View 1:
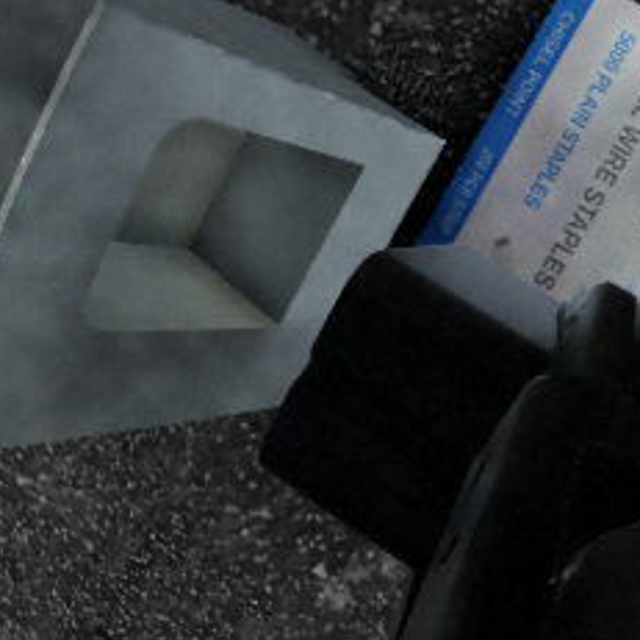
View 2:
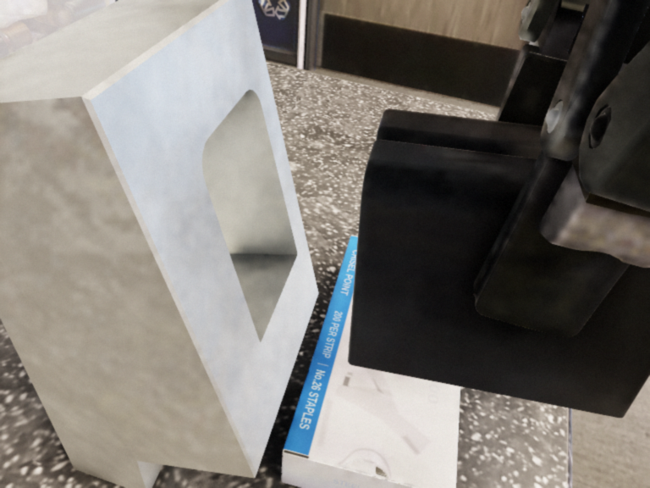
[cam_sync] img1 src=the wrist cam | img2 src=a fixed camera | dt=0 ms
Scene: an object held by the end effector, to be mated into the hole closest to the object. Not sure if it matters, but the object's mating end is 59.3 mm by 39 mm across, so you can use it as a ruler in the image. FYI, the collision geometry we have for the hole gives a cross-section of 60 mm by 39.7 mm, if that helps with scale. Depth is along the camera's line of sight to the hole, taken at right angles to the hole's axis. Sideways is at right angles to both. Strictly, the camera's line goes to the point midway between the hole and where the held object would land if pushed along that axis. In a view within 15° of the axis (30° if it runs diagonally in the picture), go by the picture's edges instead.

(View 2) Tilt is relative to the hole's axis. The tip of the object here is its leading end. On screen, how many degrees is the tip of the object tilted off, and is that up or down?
8°, up
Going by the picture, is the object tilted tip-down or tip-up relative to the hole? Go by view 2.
tip-up
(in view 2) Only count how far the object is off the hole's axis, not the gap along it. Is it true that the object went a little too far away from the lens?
Yes
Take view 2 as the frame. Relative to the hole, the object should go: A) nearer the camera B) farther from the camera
A
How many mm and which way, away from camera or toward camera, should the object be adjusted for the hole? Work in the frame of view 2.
2 mm toward the camera.
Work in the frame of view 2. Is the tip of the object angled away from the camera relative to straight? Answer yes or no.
no
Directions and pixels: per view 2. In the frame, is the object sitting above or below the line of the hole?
Below
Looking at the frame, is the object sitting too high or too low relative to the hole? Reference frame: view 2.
Too low
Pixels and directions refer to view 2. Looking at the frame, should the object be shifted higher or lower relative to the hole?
Higher
